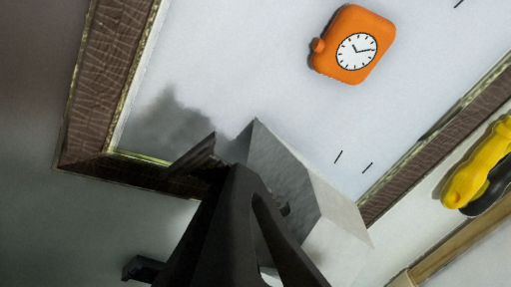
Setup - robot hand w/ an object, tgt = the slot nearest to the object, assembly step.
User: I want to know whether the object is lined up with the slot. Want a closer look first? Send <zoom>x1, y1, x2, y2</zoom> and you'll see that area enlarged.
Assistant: <zoom>180, 120, 330, 270</zoom>
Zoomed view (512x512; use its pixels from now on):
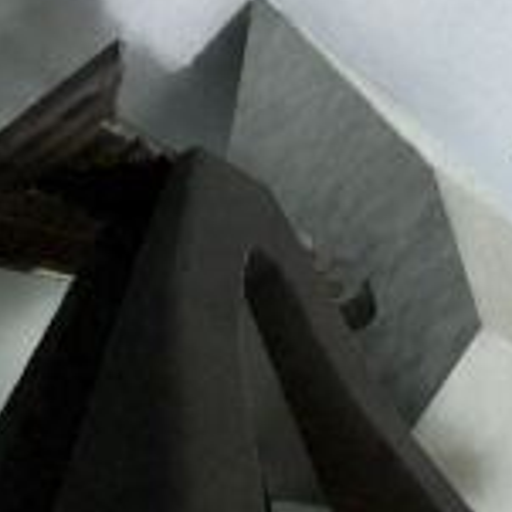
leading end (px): (325, 293)
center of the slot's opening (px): (324, 328)
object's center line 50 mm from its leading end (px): (51, 141)
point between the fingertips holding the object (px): (186, 203)
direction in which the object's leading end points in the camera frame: [0.67, 0.46, 0.58]
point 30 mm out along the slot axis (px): (173, 242)
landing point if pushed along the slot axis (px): (339, 301)
